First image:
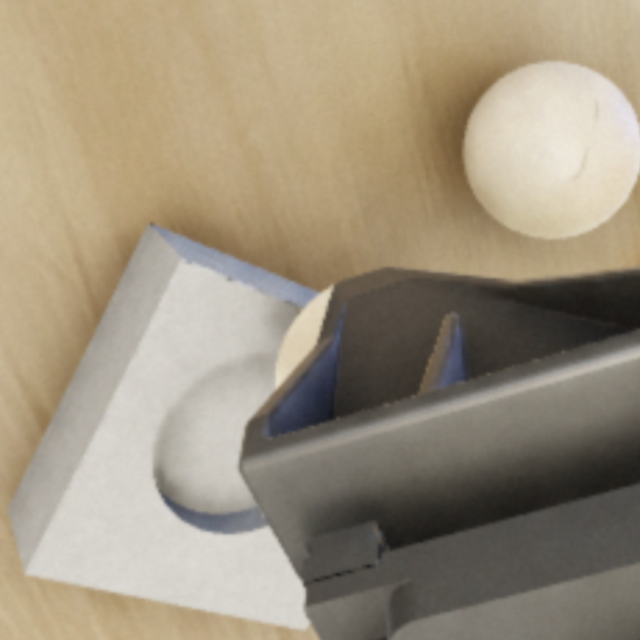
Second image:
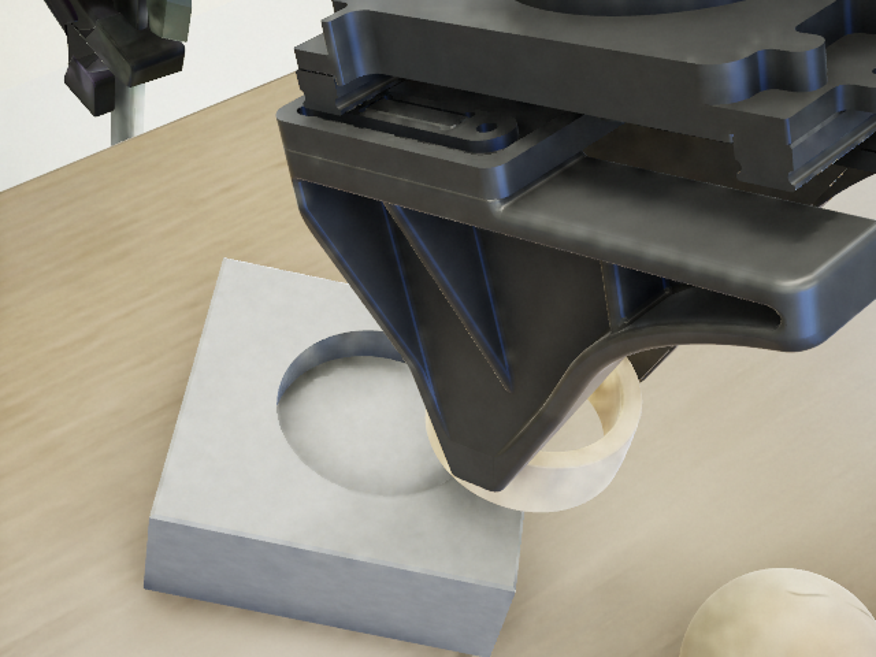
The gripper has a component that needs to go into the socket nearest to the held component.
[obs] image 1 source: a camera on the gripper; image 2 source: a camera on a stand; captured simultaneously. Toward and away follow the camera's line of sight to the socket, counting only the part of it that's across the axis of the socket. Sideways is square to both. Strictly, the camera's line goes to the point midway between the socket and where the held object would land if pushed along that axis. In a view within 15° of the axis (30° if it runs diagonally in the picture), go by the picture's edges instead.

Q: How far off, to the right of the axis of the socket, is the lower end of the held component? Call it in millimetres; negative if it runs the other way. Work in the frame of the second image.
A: 29.2
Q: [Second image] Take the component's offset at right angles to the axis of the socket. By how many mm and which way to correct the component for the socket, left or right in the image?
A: 29.2 mm left
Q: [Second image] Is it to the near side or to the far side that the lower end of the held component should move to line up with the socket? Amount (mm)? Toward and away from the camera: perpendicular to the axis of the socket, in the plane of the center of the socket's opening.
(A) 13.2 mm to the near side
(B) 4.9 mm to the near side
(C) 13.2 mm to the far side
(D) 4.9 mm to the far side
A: D
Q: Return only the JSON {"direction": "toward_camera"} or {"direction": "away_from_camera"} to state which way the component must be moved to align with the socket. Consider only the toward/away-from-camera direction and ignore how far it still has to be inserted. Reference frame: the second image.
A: {"direction": "away_from_camera"}
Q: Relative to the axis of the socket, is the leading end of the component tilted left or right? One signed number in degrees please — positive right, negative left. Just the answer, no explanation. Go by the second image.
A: 0
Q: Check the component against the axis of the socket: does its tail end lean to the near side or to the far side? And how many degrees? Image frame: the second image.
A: 1° to the far side
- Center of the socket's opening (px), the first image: (250, 445)
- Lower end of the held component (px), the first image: (366, 364)
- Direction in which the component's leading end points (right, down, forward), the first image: [-0.43, -0.27, 0.86]
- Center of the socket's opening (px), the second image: (379, 410)
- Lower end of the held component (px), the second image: (524, 428)
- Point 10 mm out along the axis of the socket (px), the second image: (387, 380)
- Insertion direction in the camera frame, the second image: [-0.17, 0.64, 0.75]
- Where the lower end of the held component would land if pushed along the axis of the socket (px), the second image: (510, 468)
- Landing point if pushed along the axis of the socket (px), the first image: (339, 340)
